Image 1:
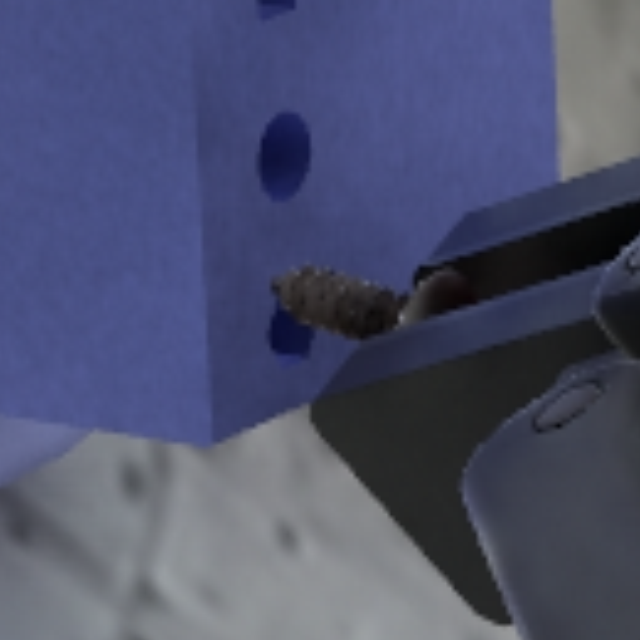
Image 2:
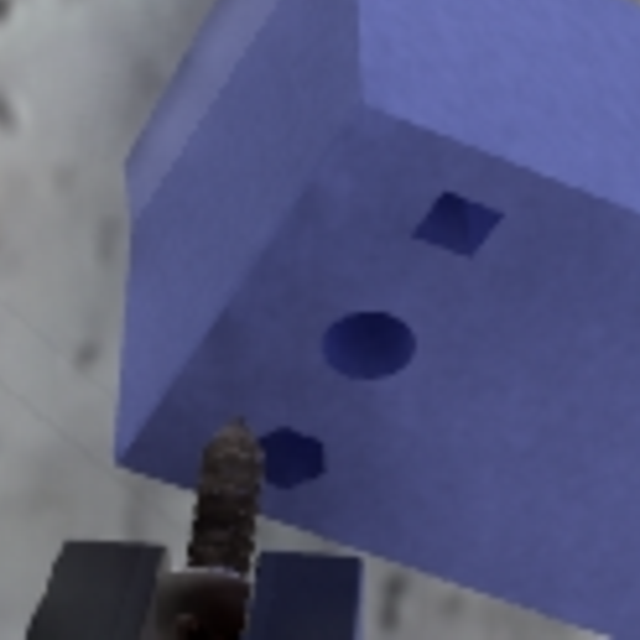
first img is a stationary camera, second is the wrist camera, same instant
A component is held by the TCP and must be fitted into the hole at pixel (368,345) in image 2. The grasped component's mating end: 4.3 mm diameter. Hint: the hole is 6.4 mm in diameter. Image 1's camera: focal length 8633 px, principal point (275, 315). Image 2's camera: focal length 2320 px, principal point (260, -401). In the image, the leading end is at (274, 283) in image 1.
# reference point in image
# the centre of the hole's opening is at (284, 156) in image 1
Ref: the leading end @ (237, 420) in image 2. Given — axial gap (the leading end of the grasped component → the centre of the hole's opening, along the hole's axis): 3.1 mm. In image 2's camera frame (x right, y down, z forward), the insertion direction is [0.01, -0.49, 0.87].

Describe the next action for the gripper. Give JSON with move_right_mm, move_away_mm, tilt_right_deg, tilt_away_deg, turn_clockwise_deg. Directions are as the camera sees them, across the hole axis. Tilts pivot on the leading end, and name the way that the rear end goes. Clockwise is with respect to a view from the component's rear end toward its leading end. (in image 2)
{"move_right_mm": 8.9, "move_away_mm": -3.7, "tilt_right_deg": 6, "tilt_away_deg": -4, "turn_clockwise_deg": 0}
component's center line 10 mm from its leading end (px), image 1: (386, 319)
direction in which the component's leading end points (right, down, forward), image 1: [-0.78, -0.25, 0.58]
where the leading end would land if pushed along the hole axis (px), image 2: (238, 385)
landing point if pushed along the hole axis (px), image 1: (238, 278)
